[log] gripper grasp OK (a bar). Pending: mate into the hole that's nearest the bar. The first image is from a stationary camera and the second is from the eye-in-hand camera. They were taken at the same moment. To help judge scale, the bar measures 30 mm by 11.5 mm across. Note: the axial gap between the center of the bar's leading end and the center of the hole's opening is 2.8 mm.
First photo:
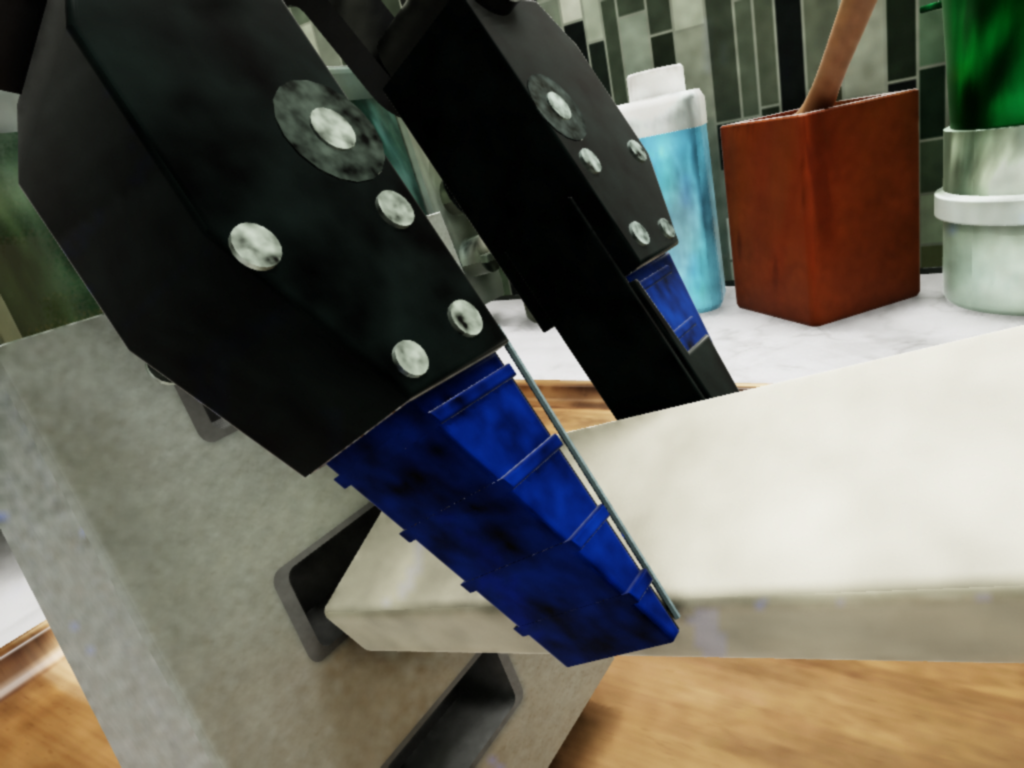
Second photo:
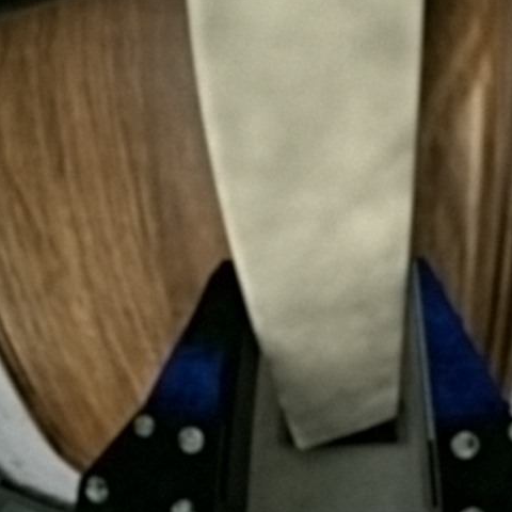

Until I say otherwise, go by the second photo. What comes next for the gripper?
Swing the bar's tail end 4 deg away from the camera, pivoting on its leading end. Turn it 21 deg clockwise, as seen from its tail end. Then guide it straight in.
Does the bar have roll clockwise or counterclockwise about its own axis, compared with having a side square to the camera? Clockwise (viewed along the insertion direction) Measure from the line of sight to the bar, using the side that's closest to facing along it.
Counterclockwise
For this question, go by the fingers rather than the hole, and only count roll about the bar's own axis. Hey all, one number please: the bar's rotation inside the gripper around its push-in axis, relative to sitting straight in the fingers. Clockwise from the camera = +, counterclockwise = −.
-22°
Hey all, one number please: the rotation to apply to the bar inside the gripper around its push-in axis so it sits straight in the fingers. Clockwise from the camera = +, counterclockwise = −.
22°
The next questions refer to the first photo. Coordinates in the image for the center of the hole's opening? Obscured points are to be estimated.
(375, 553)
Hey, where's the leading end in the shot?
(386, 554)
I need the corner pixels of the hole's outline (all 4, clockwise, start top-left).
(285, 572), (419, 472), (447, 537), (323, 651)
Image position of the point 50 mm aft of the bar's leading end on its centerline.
(637, 524)
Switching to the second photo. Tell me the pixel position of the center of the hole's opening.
(342, 424)
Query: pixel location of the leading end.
(342, 418)
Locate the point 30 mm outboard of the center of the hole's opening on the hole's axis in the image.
(333, 364)
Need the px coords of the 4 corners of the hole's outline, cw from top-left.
(289, 404), (396, 402), (400, 442), (285, 444)
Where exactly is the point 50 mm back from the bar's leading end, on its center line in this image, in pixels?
(327, 310)
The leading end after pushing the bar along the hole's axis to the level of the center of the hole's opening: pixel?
(343, 423)
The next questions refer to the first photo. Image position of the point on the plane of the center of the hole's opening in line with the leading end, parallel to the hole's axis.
(375, 554)
